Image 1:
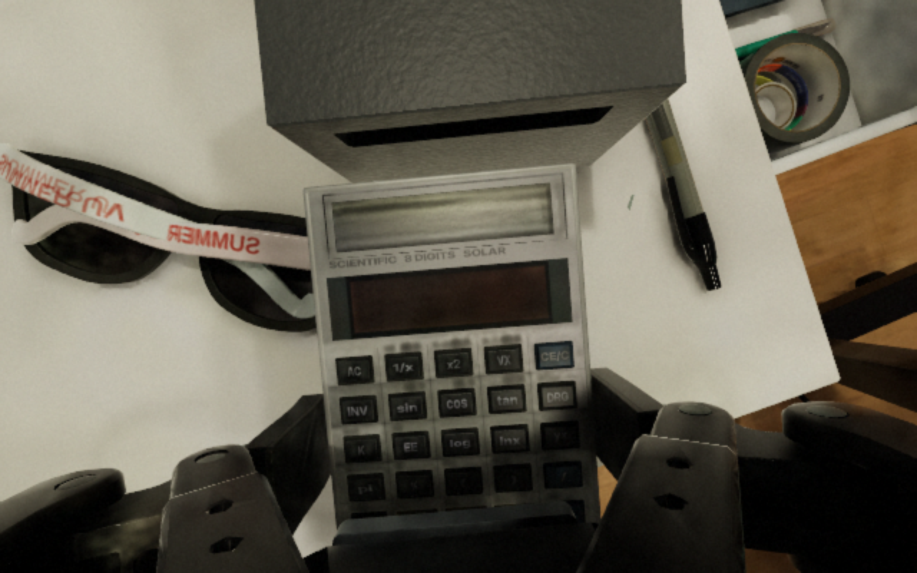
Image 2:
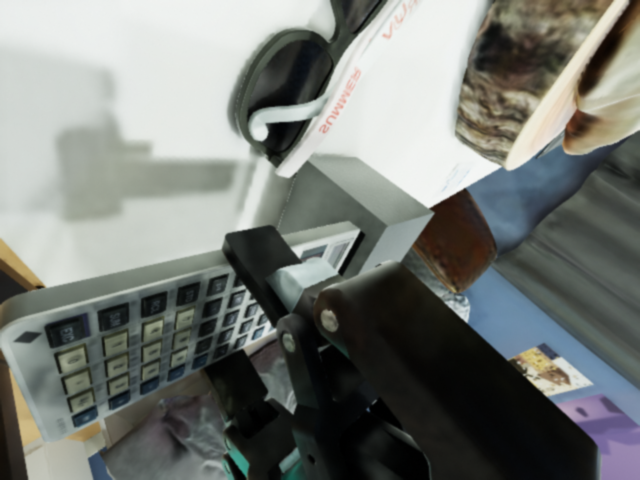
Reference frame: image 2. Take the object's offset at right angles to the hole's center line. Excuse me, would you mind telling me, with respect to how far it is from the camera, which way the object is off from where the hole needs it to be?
Too near the camera
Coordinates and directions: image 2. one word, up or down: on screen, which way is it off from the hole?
up
